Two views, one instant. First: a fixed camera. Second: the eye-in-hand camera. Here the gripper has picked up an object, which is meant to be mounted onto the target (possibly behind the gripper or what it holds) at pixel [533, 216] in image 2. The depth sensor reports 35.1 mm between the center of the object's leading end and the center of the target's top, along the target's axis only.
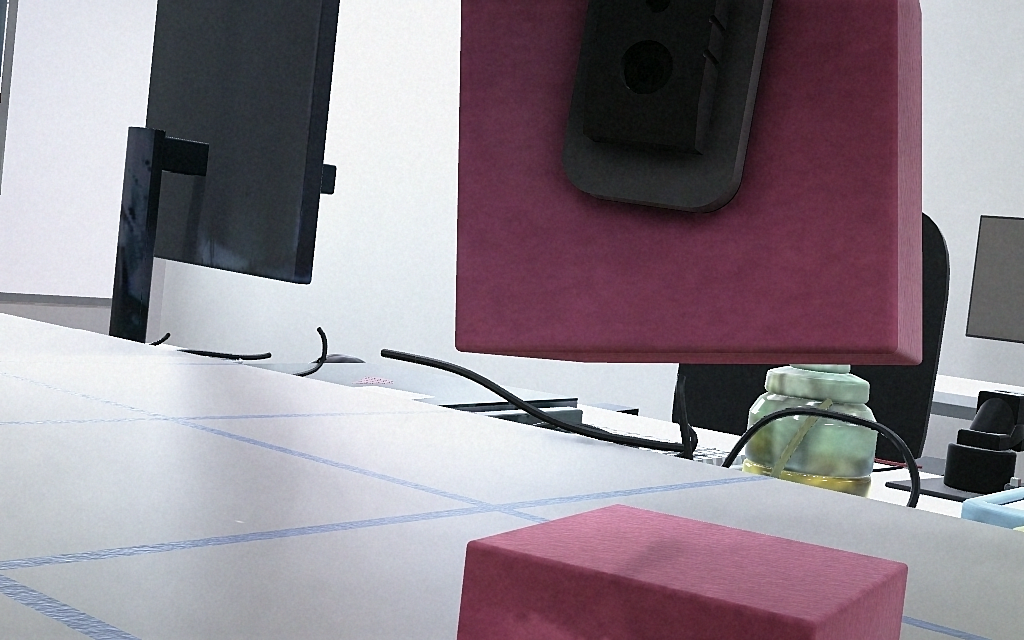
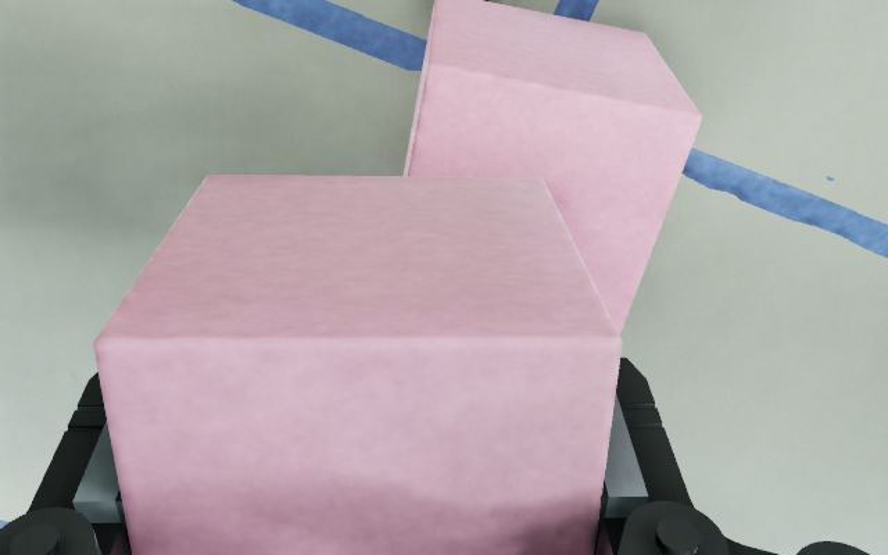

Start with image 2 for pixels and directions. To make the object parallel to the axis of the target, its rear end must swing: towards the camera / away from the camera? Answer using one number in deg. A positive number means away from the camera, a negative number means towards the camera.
7

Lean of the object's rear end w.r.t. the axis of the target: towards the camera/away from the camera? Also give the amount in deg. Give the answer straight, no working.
7 deg towards

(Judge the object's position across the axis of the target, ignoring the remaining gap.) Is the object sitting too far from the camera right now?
Yes

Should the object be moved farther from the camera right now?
No

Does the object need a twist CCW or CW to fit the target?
It needs a 9° twist CW.

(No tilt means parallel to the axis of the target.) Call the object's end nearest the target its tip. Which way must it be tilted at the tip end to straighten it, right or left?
right
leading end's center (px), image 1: [709, 359]
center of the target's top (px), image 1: [698, 552]
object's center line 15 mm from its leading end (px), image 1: [709, 257]
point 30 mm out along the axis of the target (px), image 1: [718, 379]
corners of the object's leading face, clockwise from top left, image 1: [452, 351], [897, 353], [922, 365], [581, 362]
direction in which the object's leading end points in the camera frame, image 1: [-0.02, 1.00, -0.05]
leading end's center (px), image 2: [378, 319]
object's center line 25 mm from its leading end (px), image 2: [374, 392]
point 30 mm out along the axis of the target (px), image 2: [545, 289]
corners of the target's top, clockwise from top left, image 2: [427, 61], [706, 115], [619, 342], [383, 302]
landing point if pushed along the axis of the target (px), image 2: [391, 229]
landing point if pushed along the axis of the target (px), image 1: [681, 593]

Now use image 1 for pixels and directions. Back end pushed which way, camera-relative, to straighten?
Toward the camera.

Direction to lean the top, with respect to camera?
Toward the camera.

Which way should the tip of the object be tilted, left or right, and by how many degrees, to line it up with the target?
Left, 6 degrees

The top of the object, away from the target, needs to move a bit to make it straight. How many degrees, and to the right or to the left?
6° to the right
